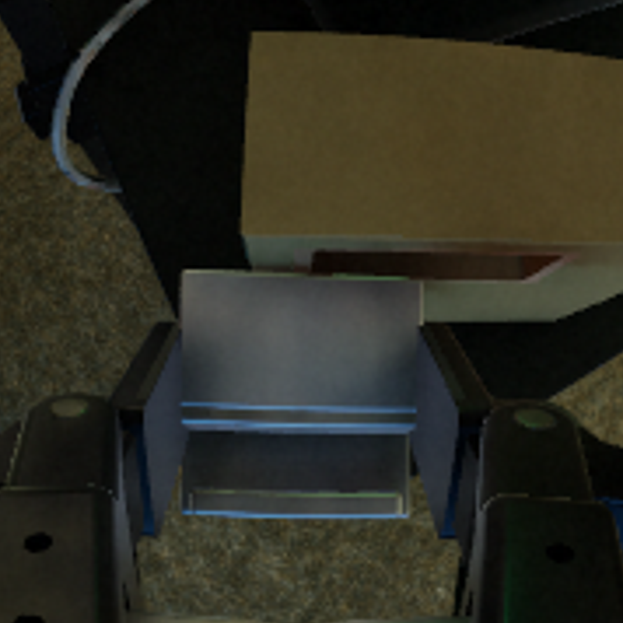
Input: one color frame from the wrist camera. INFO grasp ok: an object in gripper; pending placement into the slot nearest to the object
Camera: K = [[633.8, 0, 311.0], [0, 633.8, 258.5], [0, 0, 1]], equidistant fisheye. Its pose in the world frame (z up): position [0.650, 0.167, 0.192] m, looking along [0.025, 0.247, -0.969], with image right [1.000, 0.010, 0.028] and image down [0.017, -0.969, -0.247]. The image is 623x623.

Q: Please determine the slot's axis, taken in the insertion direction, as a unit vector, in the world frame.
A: [0.00, 1.00, 0.00]

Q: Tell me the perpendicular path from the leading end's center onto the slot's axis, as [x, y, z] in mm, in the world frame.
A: [23.6, 0.0, 7.3]

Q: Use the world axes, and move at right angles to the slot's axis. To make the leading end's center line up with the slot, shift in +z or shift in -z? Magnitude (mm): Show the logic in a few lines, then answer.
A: Move right ≈ 24.3 mm, along [0.99, 0.00, 0.11]
Move away from the camera ≈ -4.6 mm, along [0.11, 0.00, -0.99]
z: 24.3 × 0.11 + -4.6 × -0.99 = 7.2 mm
=> +z, 7.2 mm

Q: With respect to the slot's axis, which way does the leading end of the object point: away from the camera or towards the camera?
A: away

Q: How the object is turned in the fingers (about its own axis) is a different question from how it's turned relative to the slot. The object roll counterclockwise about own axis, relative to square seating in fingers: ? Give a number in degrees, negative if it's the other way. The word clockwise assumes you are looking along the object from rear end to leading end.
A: -2

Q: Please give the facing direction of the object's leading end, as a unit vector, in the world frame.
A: [0.01, 0.99, -0.14]

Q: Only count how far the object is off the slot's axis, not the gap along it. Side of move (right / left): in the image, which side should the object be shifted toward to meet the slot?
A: Right

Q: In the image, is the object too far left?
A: Yes
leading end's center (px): (301, 289)
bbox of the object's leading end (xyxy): [181, 266, 424, 308]
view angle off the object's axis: 71 degrees
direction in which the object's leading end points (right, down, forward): [0.01, -0.93, 0.38]
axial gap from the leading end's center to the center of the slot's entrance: 2.9 mm
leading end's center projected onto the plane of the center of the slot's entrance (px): (301, 274)
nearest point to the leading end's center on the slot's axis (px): (432, 282)
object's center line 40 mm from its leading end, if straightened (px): (298, 503)
